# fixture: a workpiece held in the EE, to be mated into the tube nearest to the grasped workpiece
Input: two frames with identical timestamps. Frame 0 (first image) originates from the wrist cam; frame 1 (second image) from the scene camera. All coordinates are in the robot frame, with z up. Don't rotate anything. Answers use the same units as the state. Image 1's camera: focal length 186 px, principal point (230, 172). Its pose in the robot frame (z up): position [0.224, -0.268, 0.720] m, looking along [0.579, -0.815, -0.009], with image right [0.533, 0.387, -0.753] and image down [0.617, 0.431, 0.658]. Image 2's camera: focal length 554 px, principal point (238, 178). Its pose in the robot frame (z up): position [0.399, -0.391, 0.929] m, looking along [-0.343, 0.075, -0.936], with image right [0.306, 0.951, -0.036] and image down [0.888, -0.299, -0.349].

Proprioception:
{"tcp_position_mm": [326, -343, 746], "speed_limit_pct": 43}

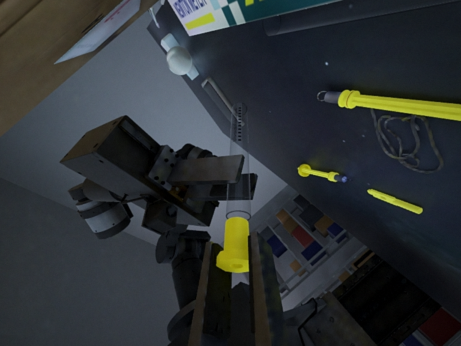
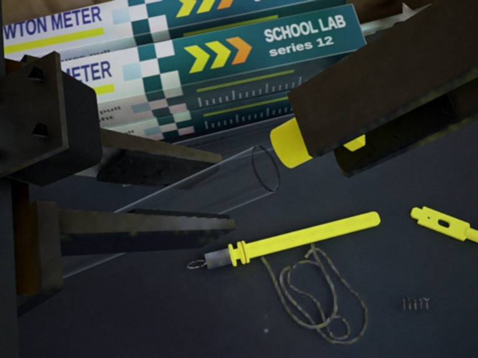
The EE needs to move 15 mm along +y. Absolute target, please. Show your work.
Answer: Now at [326, -343, 746]
Move by [0, 15, 0]
x: 326 + 0 = 326
y: -343 + 15 = -328
z: 746 + 0 = 746
So: [326, -328, 746]
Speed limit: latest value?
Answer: 43%
